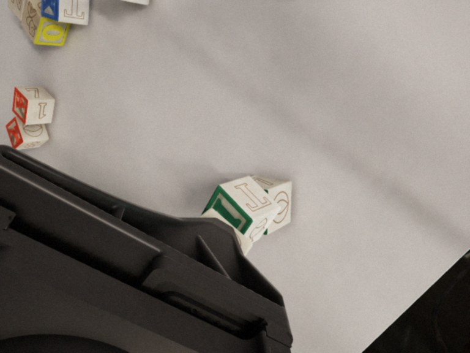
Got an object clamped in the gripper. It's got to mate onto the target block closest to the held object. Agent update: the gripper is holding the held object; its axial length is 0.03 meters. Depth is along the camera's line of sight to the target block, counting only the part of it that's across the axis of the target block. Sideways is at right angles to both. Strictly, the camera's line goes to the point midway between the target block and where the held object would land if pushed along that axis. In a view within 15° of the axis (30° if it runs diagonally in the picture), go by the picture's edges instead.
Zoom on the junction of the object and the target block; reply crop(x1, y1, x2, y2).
crop(140, 120, 330, 310)
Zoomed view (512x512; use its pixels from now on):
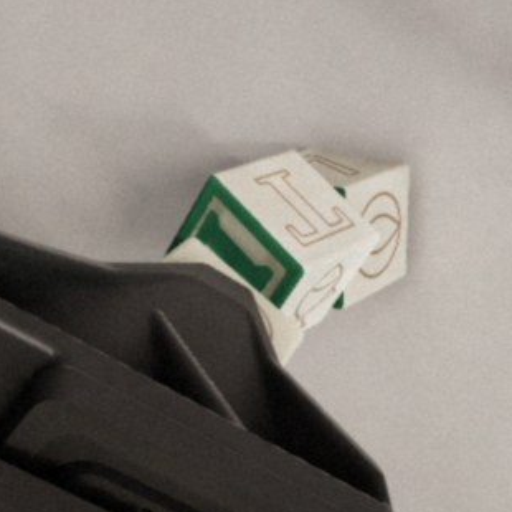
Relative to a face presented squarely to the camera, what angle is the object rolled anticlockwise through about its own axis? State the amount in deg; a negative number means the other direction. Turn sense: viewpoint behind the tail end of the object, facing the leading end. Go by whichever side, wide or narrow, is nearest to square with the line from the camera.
2.4
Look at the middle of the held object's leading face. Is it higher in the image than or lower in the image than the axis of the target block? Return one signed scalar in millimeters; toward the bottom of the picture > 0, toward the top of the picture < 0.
10
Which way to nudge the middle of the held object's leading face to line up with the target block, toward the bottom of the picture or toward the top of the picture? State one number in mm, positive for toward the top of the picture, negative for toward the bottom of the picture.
10
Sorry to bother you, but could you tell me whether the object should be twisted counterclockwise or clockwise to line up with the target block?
Counterclockwise
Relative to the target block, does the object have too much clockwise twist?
Yes.
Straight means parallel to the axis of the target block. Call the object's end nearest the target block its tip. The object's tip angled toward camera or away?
away
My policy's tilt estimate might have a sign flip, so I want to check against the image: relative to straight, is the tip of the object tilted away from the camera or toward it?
The tip is tilted away from the camera.
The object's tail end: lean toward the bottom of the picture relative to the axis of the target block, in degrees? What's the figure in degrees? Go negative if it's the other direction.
9.2
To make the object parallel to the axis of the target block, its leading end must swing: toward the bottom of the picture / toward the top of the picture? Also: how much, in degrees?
9.2° down
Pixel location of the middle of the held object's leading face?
(207,333)
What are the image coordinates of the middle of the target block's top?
(225,270)
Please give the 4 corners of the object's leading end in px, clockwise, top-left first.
(193,232), (308,331), (220,431), (111,335)
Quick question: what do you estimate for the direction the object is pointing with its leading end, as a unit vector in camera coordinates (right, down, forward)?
[0.28, -0.19, 0.94]
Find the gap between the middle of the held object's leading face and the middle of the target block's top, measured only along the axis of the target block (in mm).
13
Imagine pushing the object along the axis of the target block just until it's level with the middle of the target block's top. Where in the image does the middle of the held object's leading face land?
(246,314)
